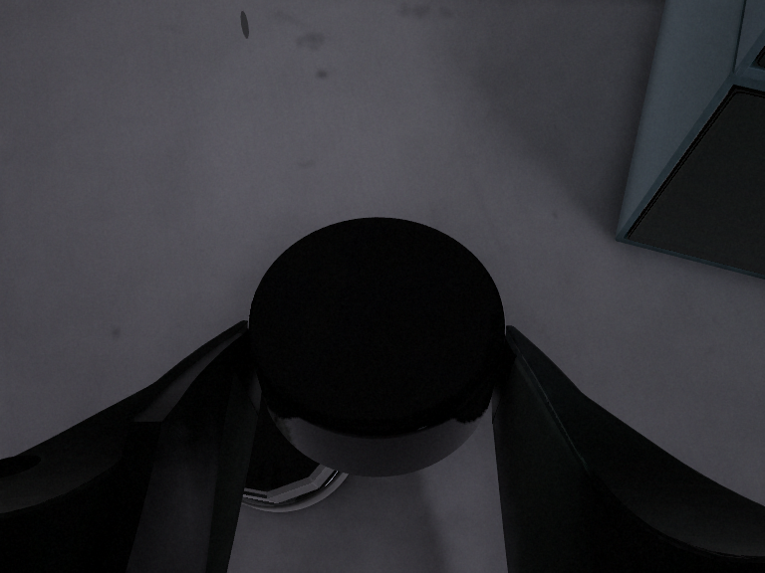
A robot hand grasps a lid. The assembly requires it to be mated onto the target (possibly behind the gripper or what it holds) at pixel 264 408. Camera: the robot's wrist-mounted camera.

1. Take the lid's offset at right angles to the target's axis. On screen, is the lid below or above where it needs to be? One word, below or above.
above
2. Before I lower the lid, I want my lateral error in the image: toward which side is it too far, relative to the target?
The right.
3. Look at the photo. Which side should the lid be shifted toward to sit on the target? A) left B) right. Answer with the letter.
A
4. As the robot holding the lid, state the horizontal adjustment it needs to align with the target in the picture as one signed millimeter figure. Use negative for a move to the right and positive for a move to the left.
+26.0 mm
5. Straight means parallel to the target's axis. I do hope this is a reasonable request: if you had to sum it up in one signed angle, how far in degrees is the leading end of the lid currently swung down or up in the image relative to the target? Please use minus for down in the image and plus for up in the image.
-15°
